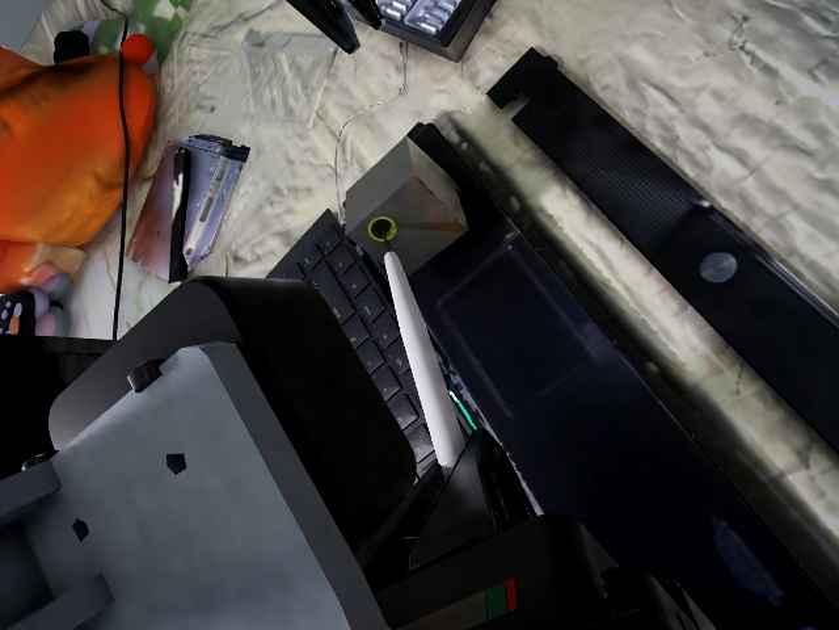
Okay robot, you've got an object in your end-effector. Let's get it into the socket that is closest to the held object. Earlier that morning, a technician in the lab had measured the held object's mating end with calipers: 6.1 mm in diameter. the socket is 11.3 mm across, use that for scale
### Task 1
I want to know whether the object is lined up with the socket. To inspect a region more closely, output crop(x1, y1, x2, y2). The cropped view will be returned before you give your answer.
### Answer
crop(330, 160, 470, 300)
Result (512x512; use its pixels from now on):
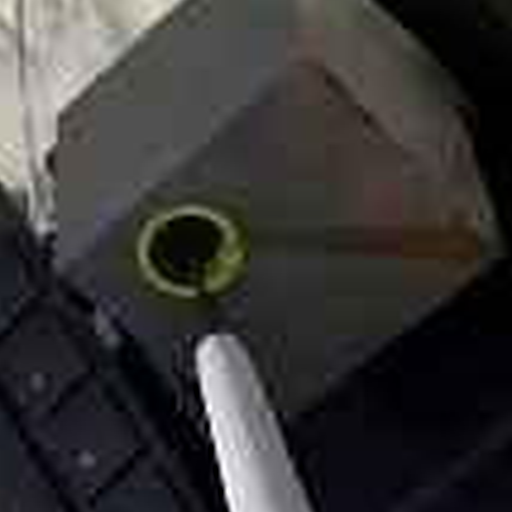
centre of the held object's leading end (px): [187, 247]
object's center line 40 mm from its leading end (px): [256, 470]
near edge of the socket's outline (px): [186, 214]
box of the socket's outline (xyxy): [147, 215, 231, 286]
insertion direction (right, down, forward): [-0.11, -0.69, 0.72]
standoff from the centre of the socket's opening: 1.6 mm
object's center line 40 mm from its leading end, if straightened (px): [204, 440]
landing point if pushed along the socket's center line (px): [186, 240]
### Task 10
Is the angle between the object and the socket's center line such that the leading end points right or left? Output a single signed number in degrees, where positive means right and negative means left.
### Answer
-8
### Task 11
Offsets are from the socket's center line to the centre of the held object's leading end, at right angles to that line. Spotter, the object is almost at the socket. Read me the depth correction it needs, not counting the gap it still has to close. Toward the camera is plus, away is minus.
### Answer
-1.7 mm
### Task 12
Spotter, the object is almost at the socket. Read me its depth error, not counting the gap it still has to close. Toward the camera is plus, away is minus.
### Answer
+1.7 mm
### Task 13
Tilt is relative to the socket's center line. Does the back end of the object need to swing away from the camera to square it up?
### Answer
No
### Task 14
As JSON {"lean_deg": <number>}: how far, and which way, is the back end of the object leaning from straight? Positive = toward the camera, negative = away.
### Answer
{"lean_deg": -9}
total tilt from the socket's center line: 12°
